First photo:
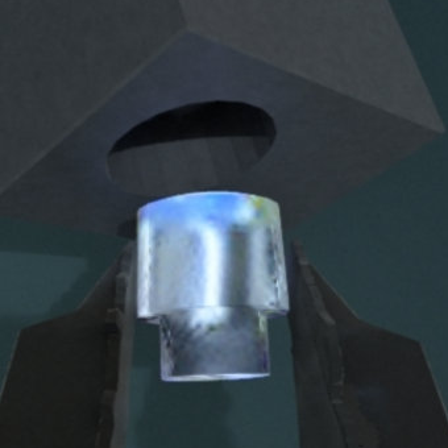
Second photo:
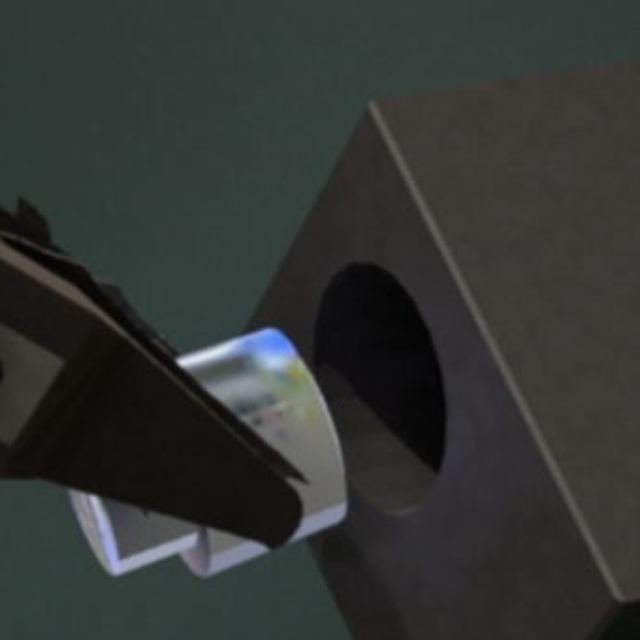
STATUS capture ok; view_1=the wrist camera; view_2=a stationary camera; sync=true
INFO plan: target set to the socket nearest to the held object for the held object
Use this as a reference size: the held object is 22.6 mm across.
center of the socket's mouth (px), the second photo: (378, 389)
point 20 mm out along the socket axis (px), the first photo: (223, 266)
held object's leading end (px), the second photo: (312, 422)
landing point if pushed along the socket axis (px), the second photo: (381, 409)

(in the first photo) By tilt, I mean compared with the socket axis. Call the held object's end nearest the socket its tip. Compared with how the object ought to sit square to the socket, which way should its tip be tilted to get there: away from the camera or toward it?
Away from the camera
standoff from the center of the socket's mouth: 8.6 mm
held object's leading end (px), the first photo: (207, 205)
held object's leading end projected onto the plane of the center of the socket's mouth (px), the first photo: (194, 158)

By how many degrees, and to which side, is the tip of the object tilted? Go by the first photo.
12° to the right

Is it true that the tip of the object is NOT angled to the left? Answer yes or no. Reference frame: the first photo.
yes
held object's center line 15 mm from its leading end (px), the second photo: (184, 469)
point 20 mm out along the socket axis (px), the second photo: (217, 419)
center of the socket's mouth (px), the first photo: (191, 152)

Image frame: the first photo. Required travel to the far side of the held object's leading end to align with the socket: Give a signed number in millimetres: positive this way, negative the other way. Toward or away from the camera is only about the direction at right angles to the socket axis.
-2.2

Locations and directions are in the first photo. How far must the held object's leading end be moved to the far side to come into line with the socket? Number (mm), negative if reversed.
-2.2
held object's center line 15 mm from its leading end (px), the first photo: (212, 301)
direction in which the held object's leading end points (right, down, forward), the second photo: [0.90, -0.35, 0.25]

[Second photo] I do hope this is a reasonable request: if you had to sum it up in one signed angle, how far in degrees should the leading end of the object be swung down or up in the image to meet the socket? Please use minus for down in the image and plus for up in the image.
-9°

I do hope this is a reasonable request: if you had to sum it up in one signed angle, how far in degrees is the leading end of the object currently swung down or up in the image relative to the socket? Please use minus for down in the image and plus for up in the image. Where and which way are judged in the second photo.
+9°
